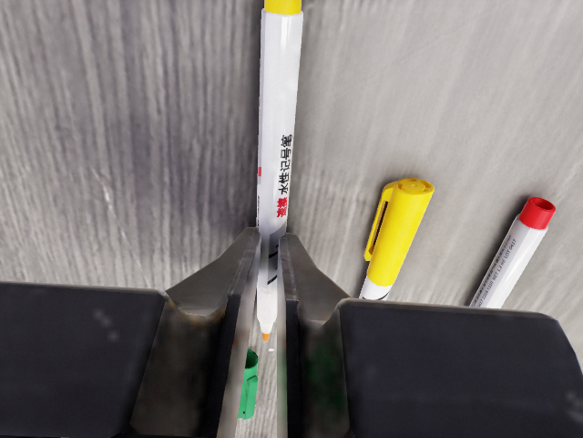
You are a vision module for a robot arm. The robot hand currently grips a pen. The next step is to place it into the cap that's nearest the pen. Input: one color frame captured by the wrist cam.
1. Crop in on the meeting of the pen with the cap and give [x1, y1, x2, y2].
[200, 290, 300, 390]
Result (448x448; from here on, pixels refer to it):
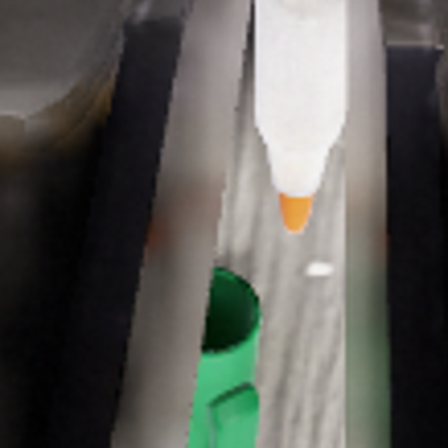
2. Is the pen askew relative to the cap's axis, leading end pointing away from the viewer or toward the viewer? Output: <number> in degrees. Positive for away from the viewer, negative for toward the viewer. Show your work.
If it were straight, the pen would be seen about 38° from end-on
It's seen about 37° from end-on
Its rear end leans 38 - 37 = 1° toward the viewer, so its leading end points away from the viewer
Answer: 1
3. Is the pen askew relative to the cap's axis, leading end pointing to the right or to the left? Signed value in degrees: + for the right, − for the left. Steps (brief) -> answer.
Leading end at [294, 228]
20 mm back along its center line: [301, 86]
If it were straight, that would be at [316, 85]
The difference has a component of 14.2 px to the left
At about 11.32 px/mm, that's 14.2 / 11.32 = 1.3 mm
Its rear end leans asin(1.3 / 20) = 4° that way, so its leading end points to the right
Answer: 4
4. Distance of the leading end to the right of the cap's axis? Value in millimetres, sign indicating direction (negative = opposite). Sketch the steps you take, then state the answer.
Leading end at [294, 228], cap at [207, 310]
Gap along the axis ≈ 13.9 mm
Pushed straight in, it lands at [280, 317]
Its miss has a component of 73.8 px to the right
Scale that way ≈ 10.15 px/mm
Offset = 73.8 / 10.15 = 7.3 mm
Answer: 7.3
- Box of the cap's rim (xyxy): [160, 271, 253, 350]
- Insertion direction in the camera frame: [-0.13, 0.80, 0.58]
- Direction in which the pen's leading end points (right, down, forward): [-0.07, 0.80, 0.60]
